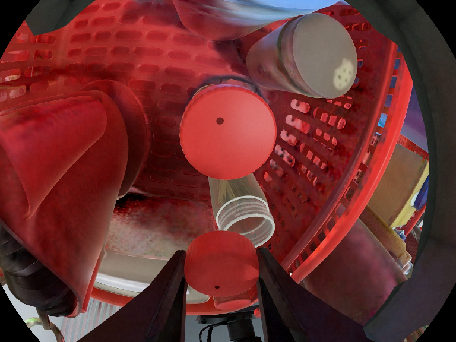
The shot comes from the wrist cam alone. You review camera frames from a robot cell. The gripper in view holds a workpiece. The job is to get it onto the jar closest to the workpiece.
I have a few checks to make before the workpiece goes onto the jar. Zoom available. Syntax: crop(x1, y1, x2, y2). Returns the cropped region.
crop(100, 142, 300, 342)
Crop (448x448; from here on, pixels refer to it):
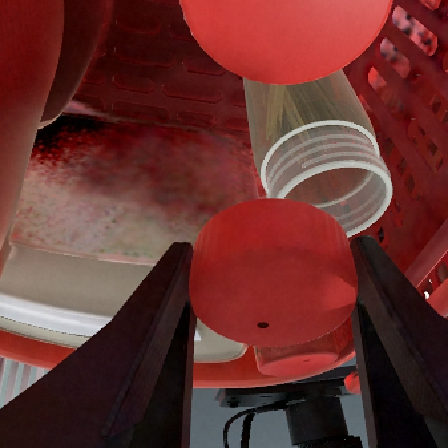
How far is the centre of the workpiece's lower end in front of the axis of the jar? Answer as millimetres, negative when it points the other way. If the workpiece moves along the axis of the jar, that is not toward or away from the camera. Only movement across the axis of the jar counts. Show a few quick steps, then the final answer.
Leading end at (272, 259), jar at (334, 208)
Gap along the axis ≈ 7.9 mm
Pushed straight on, it lands at (268, 236)
Its miss has a component of 13.0 px away from the viewer
Scale that way ≈ 2.08 px/mm
Offset = 13.0 / 2.08 = 6.2 mm
Final answer: -6.2
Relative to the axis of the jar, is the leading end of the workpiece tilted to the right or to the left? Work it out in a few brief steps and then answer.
Leading end at (272, 259)
10 mm back along its center line: (273, 285)
If it were straight, that would be at (277, 290)
The difference has a component of 2.6 px to the left
At about 3.91 px/mm, that's 2.6 / 3.91 = 0.7 mm
Its back end leans asin(0.7 / 10) = 4° that way, so its leading end points to the right
Final answer: right
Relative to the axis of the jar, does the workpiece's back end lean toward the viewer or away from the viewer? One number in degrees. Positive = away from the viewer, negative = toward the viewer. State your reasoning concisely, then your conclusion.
If it were straight, the workpiece would be seen about 58° from end-on
It's seen about 45° from end-on
Its back end leans 58 - 45 = 13° toward the viewer, so its leading end points away from the viewer
Final answer: -13
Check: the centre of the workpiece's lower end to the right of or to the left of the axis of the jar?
left
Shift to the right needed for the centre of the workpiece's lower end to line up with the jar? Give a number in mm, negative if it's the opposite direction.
19.8
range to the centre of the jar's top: 11.0 cm
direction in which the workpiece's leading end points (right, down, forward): [-0.05, -0.28, 0.96]
